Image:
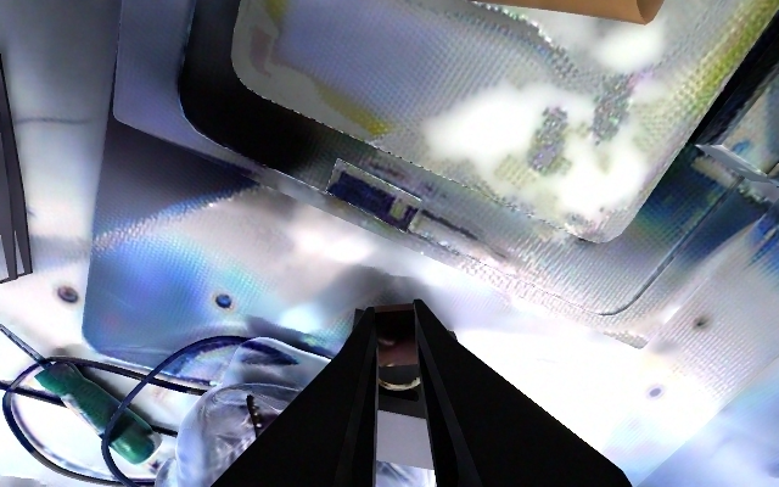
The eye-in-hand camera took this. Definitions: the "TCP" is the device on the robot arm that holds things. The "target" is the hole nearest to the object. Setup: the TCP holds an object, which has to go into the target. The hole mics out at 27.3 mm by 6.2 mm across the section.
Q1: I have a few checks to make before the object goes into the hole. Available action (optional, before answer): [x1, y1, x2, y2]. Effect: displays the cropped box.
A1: [360, 260, 520, 420]
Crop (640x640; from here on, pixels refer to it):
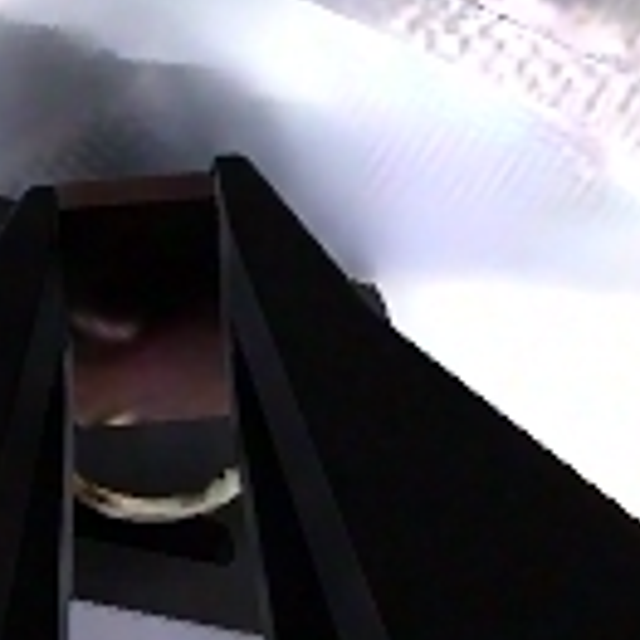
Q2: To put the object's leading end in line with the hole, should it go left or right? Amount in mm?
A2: Left, 4.1 mm
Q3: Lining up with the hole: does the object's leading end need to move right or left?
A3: Left
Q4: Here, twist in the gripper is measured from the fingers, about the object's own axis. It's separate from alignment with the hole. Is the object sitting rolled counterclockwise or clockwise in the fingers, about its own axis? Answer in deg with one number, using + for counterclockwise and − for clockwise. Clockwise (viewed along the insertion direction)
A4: 0.8
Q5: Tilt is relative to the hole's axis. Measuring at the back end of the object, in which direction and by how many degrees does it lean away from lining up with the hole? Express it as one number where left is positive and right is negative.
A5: +16.7°
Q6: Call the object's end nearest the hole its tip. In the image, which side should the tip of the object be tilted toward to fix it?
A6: Left
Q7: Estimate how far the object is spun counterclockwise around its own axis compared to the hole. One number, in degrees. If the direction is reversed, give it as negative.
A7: 1.3
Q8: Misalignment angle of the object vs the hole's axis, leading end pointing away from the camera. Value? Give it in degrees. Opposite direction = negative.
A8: 15.0
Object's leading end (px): (161, 517)
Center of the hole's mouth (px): (119, 521)
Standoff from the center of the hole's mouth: 3.0 mm
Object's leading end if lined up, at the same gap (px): (127, 502)
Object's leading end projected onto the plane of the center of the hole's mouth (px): (153, 537)
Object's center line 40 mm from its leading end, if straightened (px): (281, 220)
